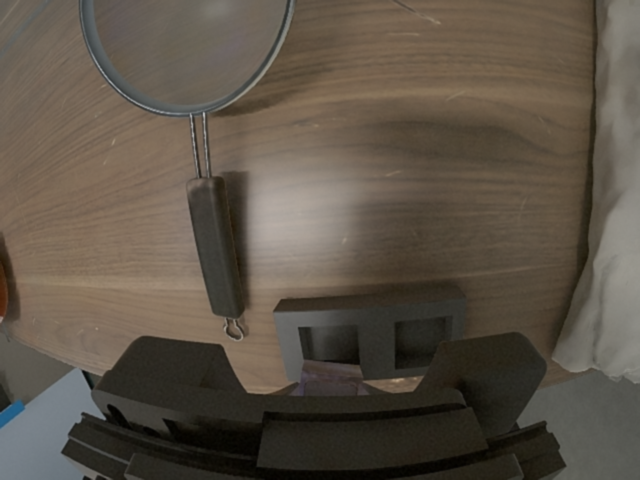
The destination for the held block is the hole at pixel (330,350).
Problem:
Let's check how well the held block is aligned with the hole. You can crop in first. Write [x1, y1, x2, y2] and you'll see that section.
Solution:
[220, 270, 380, 430]
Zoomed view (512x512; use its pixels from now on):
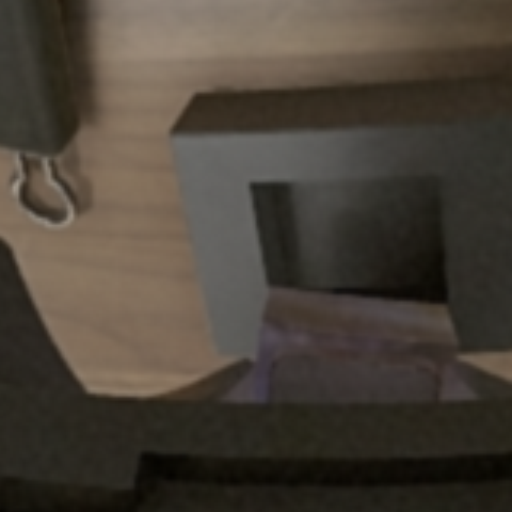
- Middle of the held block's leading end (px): (346, 374)
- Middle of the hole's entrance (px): (352, 258)
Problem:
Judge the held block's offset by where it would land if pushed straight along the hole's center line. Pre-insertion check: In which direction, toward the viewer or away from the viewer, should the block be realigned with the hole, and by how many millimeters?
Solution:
Toward the viewer, 19.1 mm
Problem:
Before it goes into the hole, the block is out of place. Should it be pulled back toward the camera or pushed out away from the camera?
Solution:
Pulled back
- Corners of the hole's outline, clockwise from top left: (248, 182), (438, 174), (450, 326), (275, 330)
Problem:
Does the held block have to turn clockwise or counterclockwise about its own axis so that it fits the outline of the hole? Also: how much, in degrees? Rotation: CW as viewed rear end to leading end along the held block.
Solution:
13° counterclockwise
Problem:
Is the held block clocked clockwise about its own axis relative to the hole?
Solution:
Yes
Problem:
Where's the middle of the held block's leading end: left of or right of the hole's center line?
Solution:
Right
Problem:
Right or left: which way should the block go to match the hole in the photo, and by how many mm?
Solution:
Left, 3.0 mm
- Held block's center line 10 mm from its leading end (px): (347, 397)
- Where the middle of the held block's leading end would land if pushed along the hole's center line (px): (353, 339)
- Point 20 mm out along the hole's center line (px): (339, 324)
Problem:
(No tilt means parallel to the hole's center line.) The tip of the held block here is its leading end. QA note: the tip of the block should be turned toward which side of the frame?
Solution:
Right
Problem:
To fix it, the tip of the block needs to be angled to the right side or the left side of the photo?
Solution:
It needs to be angled to the right side.
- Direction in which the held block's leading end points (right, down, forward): [0.02, 0.08, 1.00]
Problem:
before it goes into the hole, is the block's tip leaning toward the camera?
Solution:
no
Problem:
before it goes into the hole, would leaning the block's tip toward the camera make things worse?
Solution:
no
